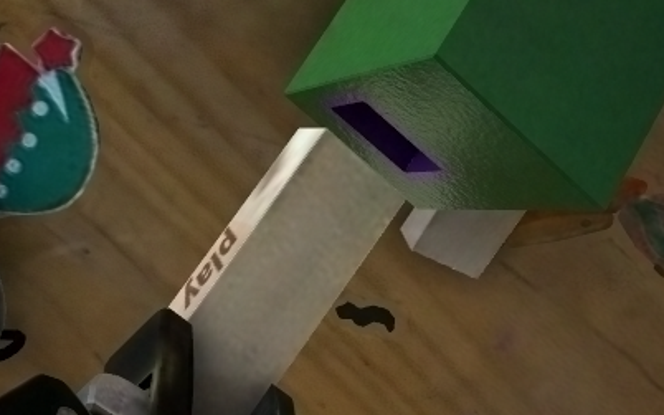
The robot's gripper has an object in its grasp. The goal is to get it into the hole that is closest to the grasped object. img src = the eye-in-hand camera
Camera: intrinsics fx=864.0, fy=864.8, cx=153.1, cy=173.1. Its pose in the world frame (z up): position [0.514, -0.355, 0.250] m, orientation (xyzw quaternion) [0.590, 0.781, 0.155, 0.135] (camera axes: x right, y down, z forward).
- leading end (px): [352, 162]
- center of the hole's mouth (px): [385, 138]
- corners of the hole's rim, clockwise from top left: [329, 107], [363, 100], [443, 170], [404, 172]
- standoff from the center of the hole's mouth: 14.7 mm
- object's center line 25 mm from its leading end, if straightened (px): [293, 254]
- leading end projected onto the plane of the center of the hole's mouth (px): [385, 110]
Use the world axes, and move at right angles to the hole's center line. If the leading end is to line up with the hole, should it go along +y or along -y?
+y
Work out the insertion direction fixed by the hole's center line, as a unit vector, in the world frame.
[-0.77, 0.35, -0.54]
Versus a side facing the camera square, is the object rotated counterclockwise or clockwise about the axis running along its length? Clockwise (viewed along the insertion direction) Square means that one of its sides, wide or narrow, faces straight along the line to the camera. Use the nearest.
clockwise
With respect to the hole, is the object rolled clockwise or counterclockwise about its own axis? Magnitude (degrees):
0°
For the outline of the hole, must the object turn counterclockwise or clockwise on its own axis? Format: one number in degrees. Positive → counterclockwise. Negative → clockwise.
0
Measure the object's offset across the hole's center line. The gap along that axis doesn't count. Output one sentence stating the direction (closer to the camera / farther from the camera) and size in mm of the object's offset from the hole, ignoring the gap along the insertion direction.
The object is 14.1 mm closer to the camera.
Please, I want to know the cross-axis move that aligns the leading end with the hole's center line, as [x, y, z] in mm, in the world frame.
[9.3, 5.9, -9.5]
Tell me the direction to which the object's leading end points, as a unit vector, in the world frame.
[-0.80, 0.38, -0.46]
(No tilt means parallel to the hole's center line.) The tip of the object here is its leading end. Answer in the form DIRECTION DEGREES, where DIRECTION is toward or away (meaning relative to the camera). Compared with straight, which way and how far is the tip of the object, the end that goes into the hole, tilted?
toward 5
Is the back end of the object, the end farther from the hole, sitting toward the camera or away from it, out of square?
Away from it
